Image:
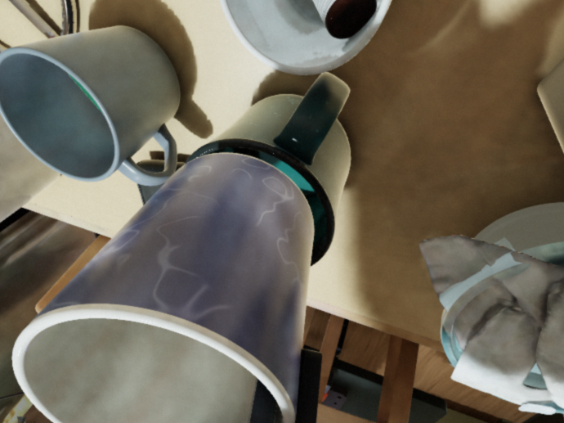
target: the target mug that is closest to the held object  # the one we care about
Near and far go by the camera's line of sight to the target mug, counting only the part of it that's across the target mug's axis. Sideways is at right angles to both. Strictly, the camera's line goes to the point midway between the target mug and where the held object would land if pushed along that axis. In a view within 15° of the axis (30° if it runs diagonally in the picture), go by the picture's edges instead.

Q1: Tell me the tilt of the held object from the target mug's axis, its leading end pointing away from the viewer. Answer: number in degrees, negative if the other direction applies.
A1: 10

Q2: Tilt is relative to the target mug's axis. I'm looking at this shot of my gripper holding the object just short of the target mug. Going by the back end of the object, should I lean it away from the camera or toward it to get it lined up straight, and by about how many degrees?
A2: Away from the camera, 10°

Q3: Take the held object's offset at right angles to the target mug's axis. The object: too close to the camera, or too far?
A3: Too close

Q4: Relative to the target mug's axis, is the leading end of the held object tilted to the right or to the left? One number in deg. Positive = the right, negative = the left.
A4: -5

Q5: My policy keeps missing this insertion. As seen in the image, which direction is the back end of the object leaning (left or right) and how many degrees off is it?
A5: Right, 5 degrees
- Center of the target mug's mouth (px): [253, 216]
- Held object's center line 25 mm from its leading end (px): [223, 256]
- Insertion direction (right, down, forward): [0.28, -0.62, 0.74]

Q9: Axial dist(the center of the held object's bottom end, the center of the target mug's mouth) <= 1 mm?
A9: No
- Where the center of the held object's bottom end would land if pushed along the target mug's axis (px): [266, 180]
